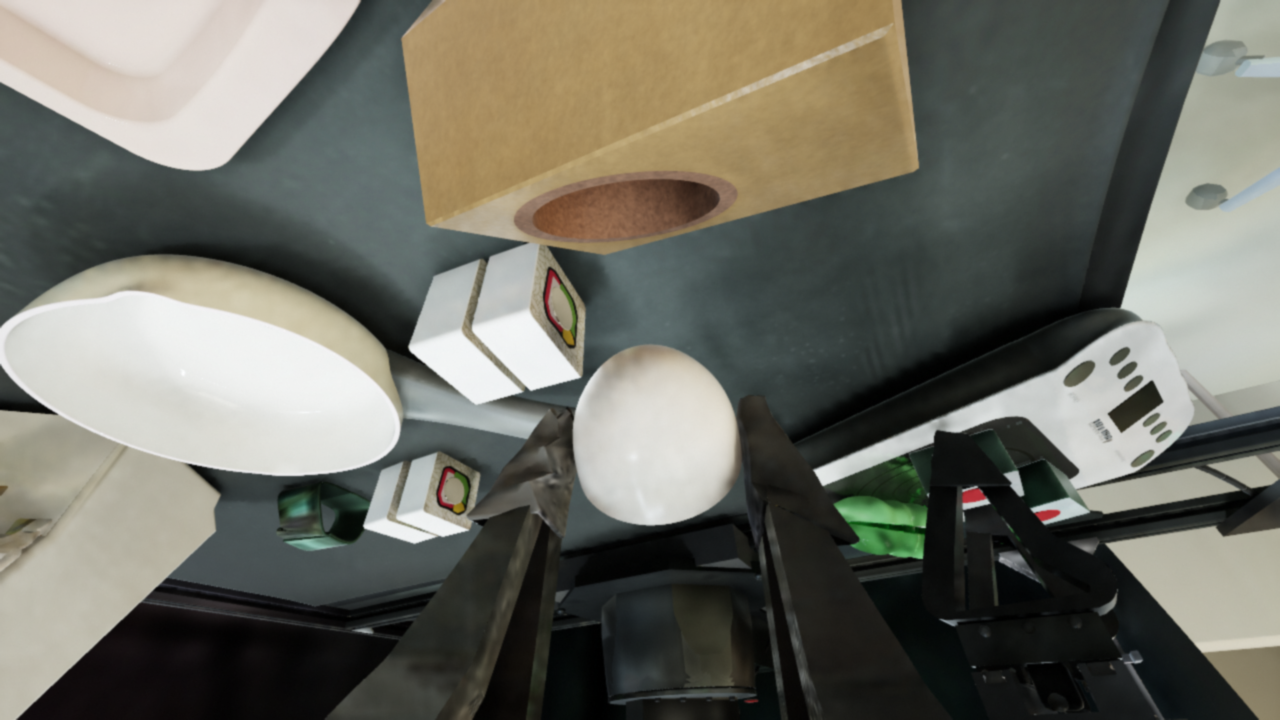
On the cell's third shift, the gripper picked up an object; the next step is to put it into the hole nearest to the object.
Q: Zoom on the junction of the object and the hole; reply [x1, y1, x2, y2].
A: [380, 40, 940, 600]
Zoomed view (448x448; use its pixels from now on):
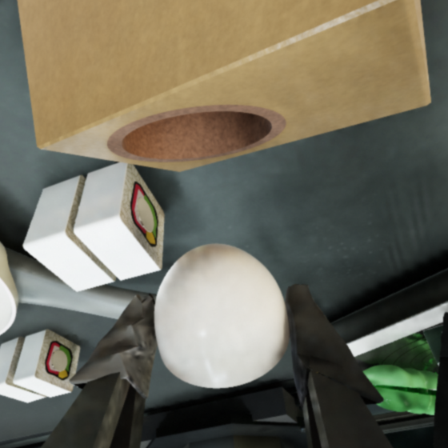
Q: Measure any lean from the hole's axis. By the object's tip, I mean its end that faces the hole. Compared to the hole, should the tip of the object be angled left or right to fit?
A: Right.
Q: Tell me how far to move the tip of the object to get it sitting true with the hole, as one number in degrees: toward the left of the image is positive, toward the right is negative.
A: -3°
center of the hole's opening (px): (197, 139)
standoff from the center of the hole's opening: 29.4 mm
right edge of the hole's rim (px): (270, 130)
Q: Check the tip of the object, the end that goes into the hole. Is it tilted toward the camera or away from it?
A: Toward the camera
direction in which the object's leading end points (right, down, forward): [-0.15, -0.83, -0.53]
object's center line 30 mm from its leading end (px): (223, 335)
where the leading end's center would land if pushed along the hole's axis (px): (194, 139)
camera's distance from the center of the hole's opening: 10.2 cm
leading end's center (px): (208, 252)
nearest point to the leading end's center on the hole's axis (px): (210, 251)
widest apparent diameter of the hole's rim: 151 px
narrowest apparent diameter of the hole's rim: 44 px
